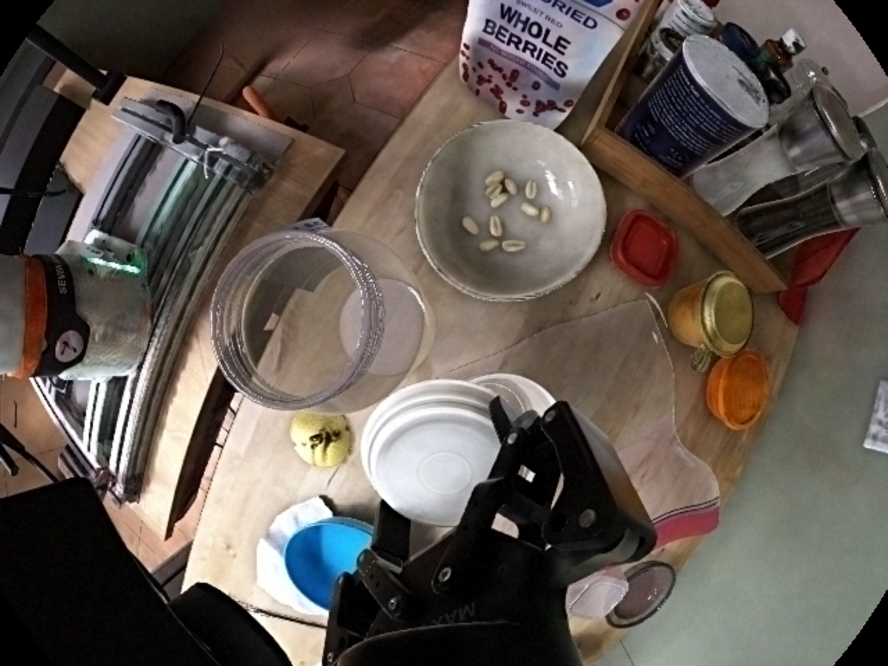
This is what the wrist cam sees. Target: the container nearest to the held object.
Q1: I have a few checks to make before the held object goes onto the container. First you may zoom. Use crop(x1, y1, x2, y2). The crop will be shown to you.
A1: crop(250, 240, 670, 660)
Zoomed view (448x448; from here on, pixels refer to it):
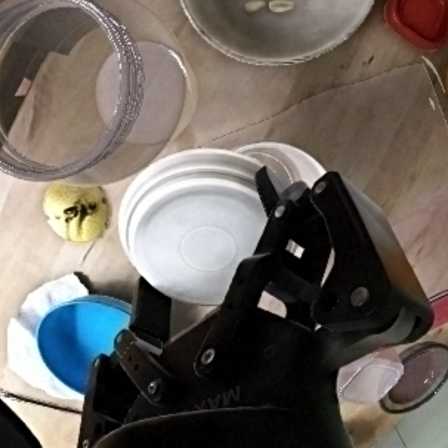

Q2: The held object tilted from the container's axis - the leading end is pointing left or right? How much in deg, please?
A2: right, 4°

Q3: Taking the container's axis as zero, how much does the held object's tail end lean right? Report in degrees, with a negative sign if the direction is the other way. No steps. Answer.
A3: -4

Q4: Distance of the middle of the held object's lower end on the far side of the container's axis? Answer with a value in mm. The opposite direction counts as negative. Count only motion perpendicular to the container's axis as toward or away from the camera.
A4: -8.8

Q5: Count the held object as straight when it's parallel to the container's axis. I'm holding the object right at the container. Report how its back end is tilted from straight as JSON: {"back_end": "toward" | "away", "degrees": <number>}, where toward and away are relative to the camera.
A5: {"back_end": "away", "degrees": 12}

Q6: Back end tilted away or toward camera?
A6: away

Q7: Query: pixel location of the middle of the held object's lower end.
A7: (210, 235)

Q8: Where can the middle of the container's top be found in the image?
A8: (267, 216)

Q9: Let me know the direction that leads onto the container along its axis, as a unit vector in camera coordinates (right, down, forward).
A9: [0.02, 0.01, 1.00]

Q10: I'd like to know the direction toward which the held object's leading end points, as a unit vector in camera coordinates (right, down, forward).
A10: [0.04, -0.21, 0.98]

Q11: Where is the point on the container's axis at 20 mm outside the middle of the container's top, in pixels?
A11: (272, 226)

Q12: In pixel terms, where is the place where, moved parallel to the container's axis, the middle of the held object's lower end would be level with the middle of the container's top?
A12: (210, 215)

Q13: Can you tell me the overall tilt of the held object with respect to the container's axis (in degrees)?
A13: 13°
